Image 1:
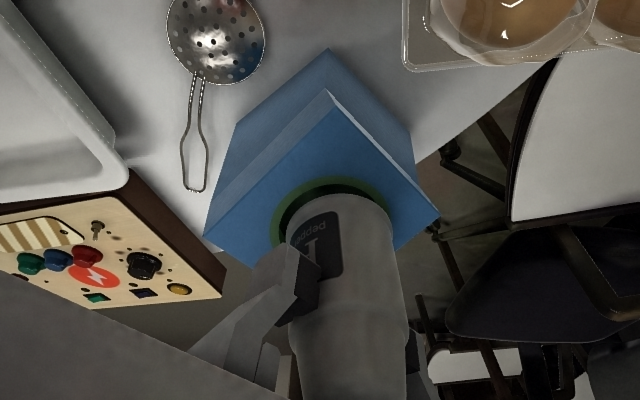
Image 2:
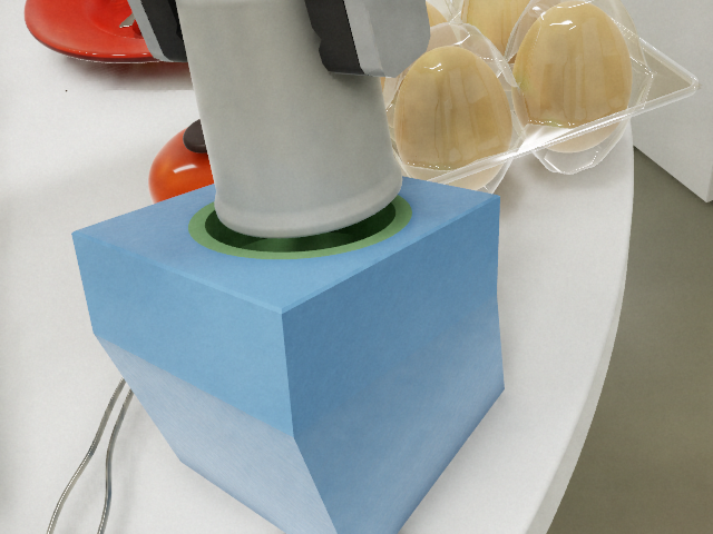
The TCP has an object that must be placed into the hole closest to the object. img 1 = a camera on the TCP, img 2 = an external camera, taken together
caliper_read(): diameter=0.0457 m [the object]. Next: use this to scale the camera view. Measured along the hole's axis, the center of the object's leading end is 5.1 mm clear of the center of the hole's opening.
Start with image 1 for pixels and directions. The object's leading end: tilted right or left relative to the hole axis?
right
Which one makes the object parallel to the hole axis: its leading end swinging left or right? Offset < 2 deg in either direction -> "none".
left
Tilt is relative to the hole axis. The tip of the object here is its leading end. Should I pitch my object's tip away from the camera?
Yes.
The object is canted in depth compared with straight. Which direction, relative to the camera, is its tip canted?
Toward the camera
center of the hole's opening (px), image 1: (331, 230)
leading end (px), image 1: (339, 236)
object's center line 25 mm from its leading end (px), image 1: (343, 280)
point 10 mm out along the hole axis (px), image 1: (335, 244)
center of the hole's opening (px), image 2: (300, 214)
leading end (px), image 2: (309, 193)
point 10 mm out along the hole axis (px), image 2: (297, 175)
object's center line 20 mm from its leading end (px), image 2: (294, 115)
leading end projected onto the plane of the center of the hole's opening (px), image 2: (311, 213)
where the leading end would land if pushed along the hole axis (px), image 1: (336, 229)
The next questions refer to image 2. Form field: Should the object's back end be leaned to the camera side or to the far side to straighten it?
The back end should be leaned 5.9° to the far side.
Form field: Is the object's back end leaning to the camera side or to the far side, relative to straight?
The back end leans 5.9° to the camera side.
